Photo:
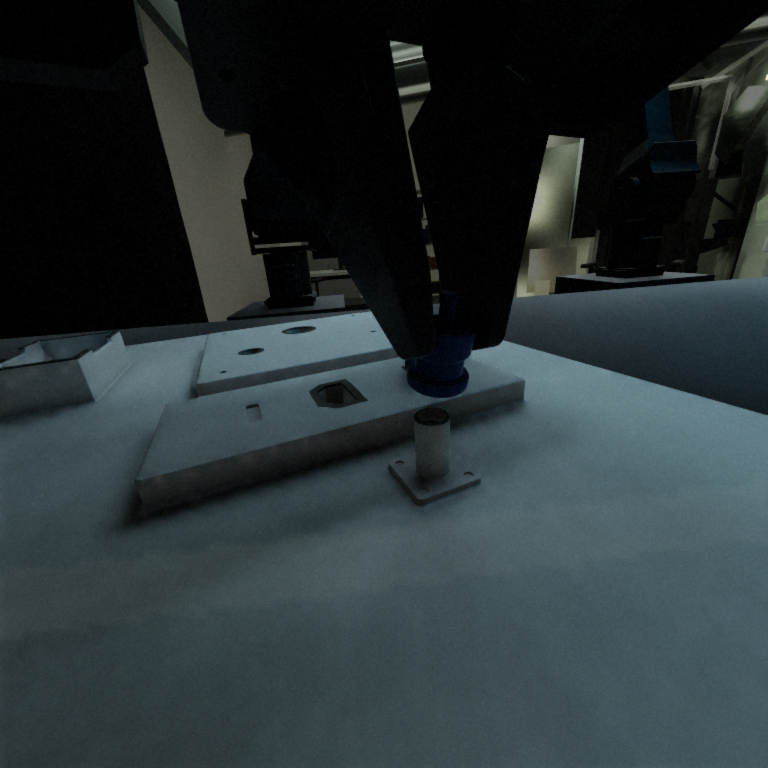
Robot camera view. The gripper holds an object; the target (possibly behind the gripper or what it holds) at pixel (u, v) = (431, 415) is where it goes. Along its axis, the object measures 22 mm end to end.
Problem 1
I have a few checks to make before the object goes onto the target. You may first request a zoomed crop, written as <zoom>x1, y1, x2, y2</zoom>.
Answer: <zoom>350, 250, 550, 450</zoom>
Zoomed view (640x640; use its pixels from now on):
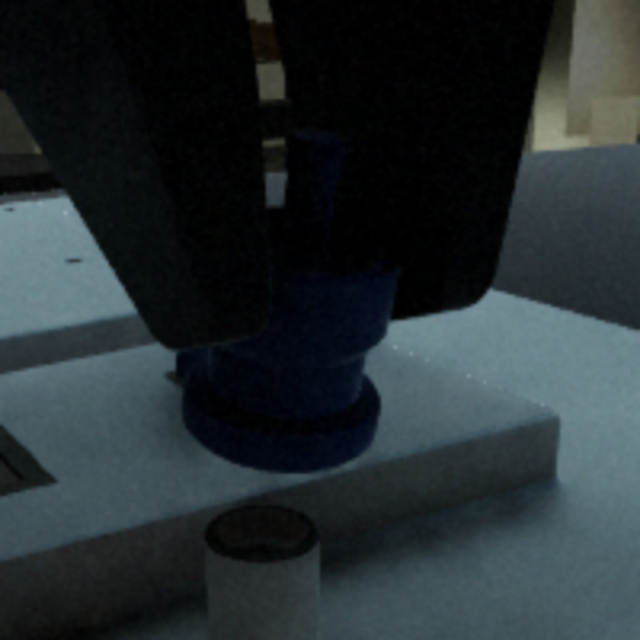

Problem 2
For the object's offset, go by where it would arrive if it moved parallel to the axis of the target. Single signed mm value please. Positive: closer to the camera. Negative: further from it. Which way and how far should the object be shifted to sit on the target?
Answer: 5.5

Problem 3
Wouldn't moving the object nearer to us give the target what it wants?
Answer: Yes

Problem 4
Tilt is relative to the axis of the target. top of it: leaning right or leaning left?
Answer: right

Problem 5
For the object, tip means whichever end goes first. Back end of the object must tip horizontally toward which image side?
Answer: Left

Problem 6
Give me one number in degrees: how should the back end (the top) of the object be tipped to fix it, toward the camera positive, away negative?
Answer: -9°

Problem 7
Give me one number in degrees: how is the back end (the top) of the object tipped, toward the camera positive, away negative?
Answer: +9°

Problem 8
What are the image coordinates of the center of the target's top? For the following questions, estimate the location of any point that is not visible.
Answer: x=261, y=528

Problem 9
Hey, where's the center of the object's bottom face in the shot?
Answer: x=277, y=423

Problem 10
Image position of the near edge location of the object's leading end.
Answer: x=276, y=477

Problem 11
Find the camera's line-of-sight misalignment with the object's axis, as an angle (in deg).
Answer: 60

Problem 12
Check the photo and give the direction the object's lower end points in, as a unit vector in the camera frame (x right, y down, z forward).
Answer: [-0.04, 0.85, 0.52]

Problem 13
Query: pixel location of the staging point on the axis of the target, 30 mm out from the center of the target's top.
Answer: x=253, y=102

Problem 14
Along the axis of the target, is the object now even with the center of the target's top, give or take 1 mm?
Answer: No

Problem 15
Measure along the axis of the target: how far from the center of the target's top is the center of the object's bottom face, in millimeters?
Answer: 6.0 mm

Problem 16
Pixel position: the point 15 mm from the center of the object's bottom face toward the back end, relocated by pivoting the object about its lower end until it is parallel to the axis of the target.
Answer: x=274, y=226

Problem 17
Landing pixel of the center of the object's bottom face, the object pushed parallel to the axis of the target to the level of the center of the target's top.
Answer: x=278, y=496

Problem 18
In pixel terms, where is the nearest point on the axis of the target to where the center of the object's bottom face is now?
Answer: x=259, y=452

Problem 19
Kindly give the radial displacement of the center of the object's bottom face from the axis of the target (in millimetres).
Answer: 5.6
